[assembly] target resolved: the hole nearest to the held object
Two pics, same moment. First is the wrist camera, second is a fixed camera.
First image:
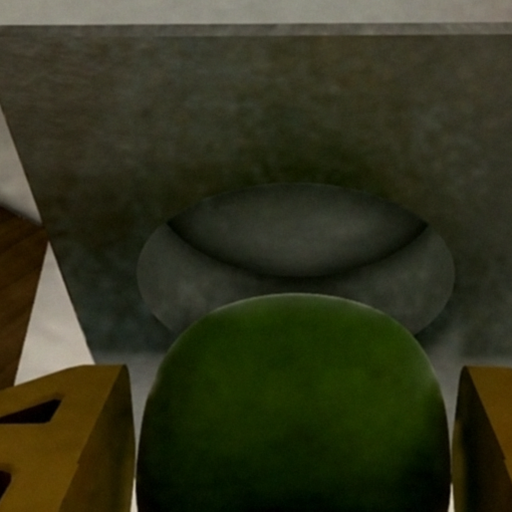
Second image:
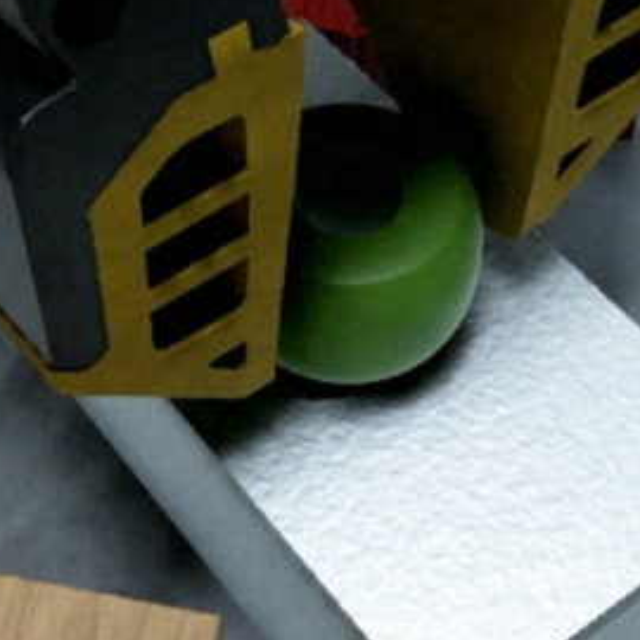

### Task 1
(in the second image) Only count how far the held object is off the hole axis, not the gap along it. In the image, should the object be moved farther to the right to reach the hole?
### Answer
No
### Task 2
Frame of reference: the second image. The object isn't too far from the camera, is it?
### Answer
No, it isn't.
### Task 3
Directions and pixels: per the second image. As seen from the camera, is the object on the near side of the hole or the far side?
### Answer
near
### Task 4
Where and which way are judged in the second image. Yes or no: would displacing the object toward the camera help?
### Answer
No
